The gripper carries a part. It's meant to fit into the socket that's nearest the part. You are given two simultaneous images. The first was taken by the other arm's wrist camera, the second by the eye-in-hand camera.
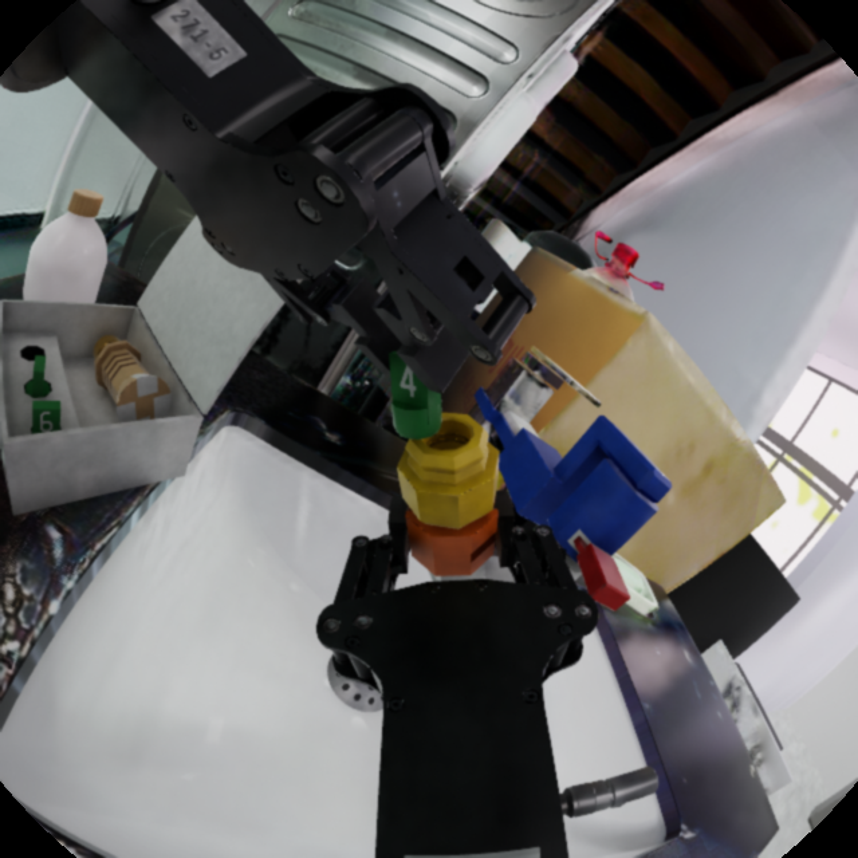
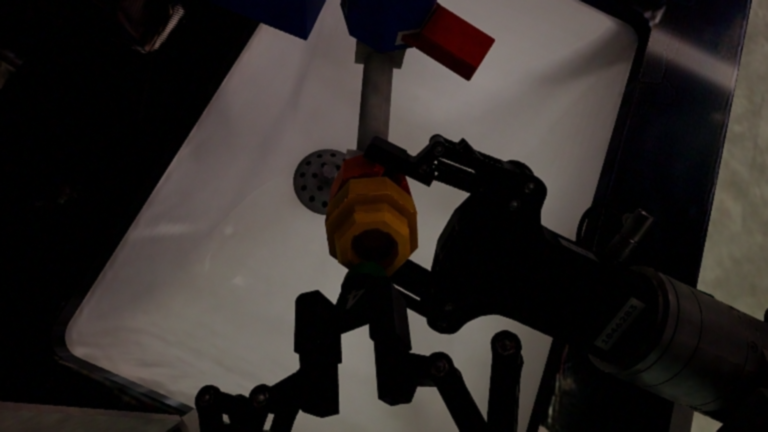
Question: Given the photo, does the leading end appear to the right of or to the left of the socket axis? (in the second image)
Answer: left

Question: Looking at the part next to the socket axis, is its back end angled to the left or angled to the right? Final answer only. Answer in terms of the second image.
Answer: left

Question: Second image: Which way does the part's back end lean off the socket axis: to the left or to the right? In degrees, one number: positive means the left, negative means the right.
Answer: +9

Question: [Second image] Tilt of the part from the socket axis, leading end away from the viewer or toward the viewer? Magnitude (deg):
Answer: 7° away

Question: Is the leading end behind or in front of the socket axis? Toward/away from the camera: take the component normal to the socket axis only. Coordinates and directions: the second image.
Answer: behind

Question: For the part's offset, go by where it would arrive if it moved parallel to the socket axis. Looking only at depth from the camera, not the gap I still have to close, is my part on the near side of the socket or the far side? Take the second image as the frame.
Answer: It's on the far side.
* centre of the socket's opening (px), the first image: (446, 432)
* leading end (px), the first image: (418, 430)
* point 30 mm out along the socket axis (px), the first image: (441, 355)
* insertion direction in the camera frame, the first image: [0.08, 0.80, 0.60]
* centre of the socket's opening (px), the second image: (373, 250)
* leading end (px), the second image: (367, 278)
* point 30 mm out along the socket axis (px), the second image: (375, 300)
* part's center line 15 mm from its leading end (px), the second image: (361, 299)
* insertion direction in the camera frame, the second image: [-0.04, -0.44, 0.90]
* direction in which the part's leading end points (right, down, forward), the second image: [0.11, -0.33, 0.94]
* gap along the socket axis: 3.8 mm
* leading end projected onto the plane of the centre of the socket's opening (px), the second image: (367, 273)
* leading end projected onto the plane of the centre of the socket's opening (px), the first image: (419, 438)
